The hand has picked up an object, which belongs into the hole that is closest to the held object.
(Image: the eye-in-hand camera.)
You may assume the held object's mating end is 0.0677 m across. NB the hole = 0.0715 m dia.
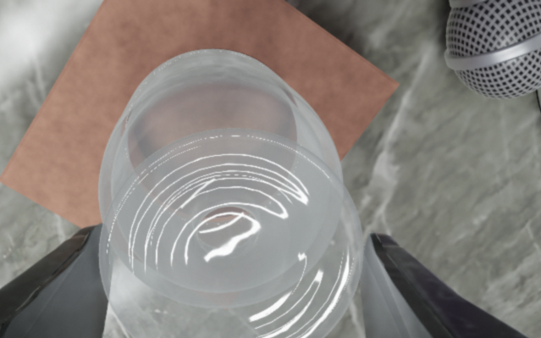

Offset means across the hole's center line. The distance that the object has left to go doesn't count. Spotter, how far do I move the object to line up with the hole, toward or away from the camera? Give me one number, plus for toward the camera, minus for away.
-5.4 mm
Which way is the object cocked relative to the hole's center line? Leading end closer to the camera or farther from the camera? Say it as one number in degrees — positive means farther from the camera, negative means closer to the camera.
4
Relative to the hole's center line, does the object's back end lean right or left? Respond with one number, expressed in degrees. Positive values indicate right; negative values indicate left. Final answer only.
1
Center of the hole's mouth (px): [213, 137]
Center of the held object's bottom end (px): [212, 141]
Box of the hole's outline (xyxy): [125, 48, 300, 217]
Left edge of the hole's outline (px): [126, 146]
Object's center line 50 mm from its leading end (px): [219, 178]
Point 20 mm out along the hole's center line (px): [215, 151]
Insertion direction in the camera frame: [-0.05, -0.37, 0.93]
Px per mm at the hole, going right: 2.4
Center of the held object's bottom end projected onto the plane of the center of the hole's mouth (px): [210, 124]
